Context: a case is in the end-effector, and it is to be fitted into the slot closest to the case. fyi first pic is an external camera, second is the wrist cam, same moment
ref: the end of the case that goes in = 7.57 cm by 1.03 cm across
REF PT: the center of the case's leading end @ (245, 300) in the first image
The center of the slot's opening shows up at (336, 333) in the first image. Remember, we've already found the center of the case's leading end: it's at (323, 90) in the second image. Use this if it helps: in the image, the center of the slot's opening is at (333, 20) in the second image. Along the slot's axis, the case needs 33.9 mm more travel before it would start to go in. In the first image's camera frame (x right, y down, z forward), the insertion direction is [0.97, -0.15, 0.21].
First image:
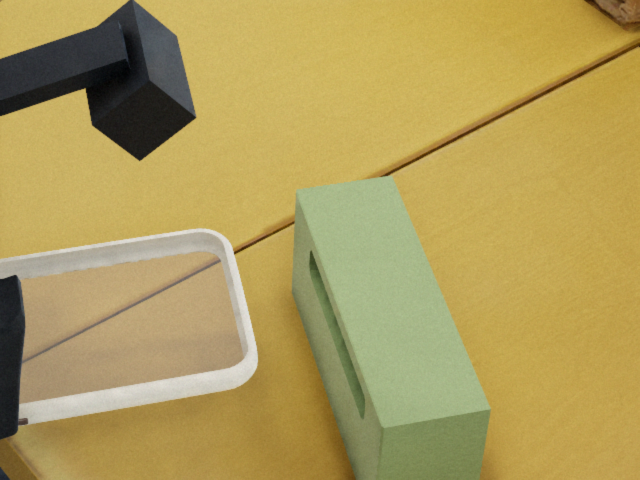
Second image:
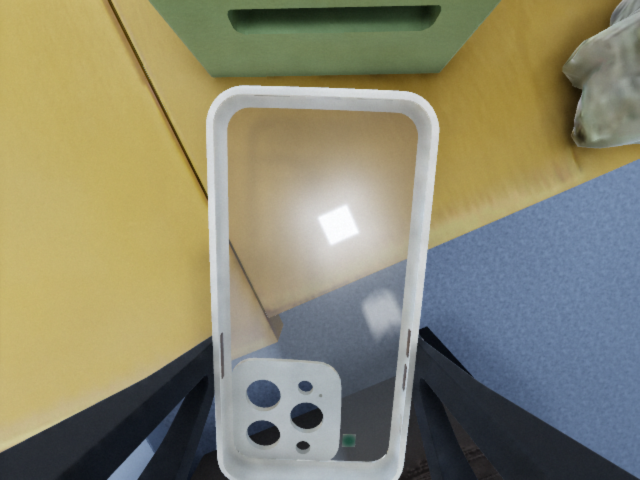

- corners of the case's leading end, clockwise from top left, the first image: (230, 234), (259, 353), (260, 370), (231, 251)
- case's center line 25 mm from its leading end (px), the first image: (177, 312)
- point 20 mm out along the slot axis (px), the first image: (283, 341)
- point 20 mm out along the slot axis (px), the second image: (333, 75)
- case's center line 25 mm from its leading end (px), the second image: (320, 169)
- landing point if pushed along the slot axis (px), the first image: (335, 286)

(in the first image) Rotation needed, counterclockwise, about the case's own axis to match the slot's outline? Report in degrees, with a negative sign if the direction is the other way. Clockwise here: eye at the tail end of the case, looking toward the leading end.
0

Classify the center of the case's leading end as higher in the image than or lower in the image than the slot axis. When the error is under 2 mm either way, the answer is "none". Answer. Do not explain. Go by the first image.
higher

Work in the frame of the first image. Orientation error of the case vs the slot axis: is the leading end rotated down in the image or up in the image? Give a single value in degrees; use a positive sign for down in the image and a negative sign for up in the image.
0

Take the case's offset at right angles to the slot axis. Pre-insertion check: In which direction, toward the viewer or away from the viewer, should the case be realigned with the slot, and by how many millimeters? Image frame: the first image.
Away from the viewer, 12.2 mm

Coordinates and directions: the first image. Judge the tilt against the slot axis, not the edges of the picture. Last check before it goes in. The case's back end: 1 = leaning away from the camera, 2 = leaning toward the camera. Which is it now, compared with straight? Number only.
1

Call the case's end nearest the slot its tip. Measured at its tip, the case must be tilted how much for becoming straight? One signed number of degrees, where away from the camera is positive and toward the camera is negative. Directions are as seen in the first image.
+5°

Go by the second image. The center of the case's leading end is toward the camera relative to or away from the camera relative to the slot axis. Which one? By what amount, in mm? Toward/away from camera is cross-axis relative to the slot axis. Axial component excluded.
20.6 mm toward

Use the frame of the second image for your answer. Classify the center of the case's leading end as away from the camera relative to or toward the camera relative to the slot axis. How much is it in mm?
20.6 mm toward
